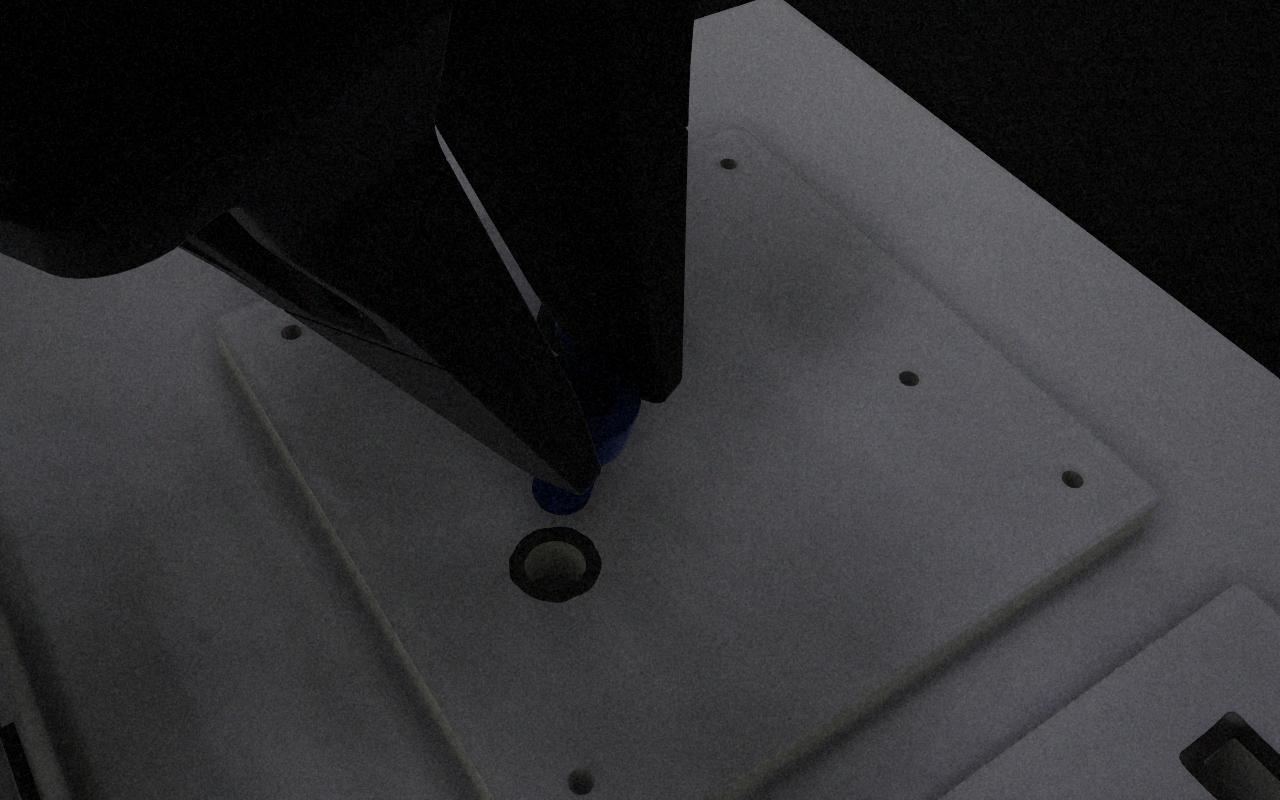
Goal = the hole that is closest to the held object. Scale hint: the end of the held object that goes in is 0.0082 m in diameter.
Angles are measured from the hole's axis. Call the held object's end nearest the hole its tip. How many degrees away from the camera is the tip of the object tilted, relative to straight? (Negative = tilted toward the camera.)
12°
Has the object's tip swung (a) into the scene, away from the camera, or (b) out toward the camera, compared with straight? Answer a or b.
a
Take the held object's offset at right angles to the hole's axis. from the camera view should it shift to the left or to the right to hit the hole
to the left
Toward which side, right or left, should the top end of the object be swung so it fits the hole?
left
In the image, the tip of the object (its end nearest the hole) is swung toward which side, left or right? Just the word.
left
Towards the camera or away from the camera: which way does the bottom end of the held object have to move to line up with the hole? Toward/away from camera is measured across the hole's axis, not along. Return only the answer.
towards
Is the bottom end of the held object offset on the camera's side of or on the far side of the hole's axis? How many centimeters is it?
0.65 cm to the far side
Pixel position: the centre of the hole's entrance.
(555, 563)
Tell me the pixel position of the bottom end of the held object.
(561, 489)
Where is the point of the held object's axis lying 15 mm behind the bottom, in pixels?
(574, 441)
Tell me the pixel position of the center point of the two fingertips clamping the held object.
(605, 423)
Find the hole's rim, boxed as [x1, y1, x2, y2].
[524, 537, 586, 589]
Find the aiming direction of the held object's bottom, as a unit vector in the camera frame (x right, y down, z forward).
[-0.17, 0.48, 0.86]
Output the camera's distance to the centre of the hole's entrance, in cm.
16.7 cm
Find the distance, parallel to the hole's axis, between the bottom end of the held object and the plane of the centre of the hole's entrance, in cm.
0.89 cm
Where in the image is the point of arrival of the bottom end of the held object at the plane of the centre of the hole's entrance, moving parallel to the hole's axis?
(560, 525)
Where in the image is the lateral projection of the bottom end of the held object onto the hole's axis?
(555, 527)
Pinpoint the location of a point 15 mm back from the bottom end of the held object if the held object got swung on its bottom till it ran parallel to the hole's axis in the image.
(562, 421)
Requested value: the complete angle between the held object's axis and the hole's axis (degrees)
13
